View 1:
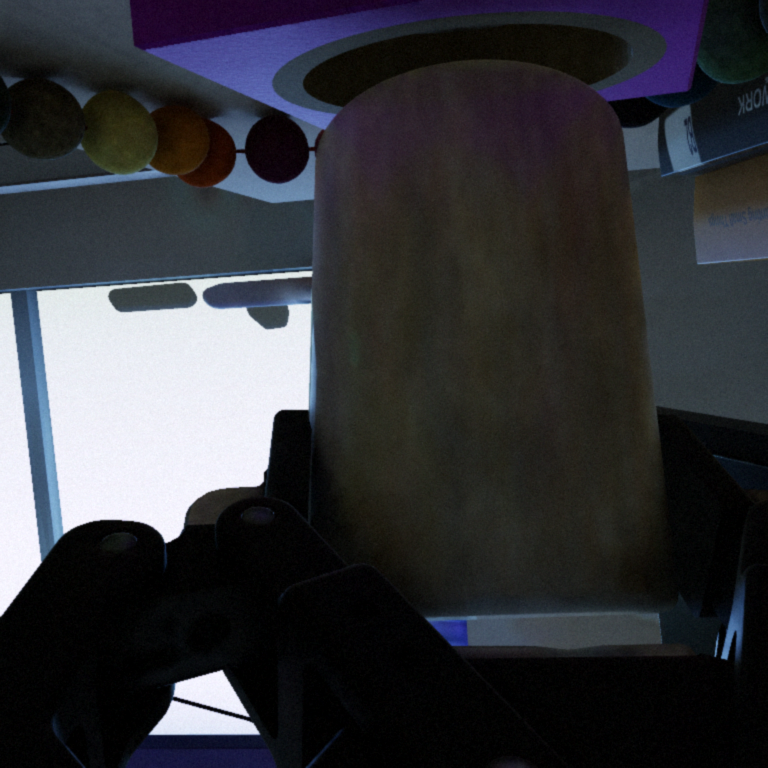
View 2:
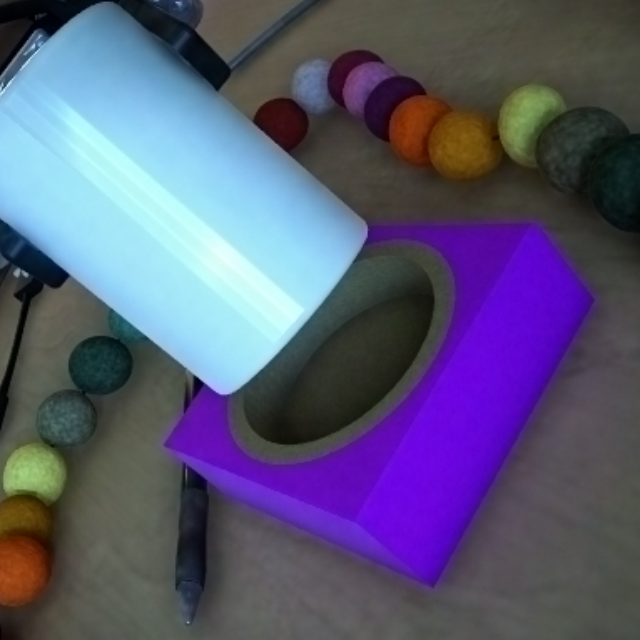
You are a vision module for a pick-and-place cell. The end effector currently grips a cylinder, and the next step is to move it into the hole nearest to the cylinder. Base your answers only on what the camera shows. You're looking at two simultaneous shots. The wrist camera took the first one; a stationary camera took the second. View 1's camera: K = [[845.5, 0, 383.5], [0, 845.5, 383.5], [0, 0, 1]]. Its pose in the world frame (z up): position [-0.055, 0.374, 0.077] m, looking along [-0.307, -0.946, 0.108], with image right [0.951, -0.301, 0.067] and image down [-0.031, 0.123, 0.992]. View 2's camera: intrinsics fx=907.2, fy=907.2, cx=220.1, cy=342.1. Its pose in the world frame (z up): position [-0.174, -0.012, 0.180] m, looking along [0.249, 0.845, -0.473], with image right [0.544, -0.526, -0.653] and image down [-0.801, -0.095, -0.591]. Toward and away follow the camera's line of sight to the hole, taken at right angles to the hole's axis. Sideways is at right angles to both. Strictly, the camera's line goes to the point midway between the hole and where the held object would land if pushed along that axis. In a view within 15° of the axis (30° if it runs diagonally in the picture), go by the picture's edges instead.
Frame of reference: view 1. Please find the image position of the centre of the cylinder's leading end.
[467, 154]
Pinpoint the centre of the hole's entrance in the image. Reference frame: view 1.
[465, 76]
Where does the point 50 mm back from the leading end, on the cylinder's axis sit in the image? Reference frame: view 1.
[479, 381]
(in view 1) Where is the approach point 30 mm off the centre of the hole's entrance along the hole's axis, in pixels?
[473, 221]
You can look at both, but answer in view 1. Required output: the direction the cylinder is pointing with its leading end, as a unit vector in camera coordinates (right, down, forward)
[-0.02, -0.95, 0.30]
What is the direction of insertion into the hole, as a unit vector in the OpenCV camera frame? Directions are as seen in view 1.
[-0.07, -0.99, -0.11]
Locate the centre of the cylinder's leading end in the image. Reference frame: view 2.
[295, 312]
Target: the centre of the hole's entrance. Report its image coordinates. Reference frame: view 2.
[332, 345]
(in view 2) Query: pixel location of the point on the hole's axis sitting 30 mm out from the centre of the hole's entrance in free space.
[267, 281]
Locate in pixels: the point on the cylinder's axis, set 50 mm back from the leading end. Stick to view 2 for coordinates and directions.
[160, 197]
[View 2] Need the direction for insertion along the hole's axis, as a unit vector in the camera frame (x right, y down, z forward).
[0.65, 0.59, 0.47]
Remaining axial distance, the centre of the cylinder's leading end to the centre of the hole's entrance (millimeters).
16.2 mm
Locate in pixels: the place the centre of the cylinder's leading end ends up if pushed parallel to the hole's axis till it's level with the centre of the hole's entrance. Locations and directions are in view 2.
[329, 346]
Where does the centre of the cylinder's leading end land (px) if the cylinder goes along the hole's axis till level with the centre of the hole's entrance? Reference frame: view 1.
[462, 75]
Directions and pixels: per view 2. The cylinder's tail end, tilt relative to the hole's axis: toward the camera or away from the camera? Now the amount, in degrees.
Away, 24 degrees
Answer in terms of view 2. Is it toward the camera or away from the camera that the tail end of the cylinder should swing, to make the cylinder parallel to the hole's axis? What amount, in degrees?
Toward, 24 degrees
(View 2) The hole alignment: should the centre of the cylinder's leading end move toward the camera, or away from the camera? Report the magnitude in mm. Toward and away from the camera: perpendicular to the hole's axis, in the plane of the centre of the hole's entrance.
Toward, 0.8 mm
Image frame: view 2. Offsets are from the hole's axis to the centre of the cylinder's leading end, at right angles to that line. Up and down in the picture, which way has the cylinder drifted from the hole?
Down
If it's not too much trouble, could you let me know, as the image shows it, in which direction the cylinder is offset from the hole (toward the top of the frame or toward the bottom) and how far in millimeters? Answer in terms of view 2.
Toward the bottom of the frame, 0.7 mm
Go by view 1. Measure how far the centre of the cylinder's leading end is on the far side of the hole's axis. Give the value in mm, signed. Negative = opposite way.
-0.9
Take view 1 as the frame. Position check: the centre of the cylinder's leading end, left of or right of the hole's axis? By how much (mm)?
Left, 0.5 mm
